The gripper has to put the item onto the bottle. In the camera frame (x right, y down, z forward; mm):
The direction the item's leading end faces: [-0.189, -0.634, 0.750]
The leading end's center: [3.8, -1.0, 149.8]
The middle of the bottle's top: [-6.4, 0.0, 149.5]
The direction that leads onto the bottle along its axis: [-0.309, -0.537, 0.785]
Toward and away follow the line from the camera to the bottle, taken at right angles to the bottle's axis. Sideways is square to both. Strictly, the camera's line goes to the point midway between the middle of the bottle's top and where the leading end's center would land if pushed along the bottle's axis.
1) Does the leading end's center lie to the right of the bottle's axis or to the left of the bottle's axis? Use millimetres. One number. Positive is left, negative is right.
-9.4
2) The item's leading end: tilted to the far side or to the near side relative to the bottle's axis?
Near side
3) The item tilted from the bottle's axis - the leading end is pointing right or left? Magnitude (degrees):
Right, 8.7°
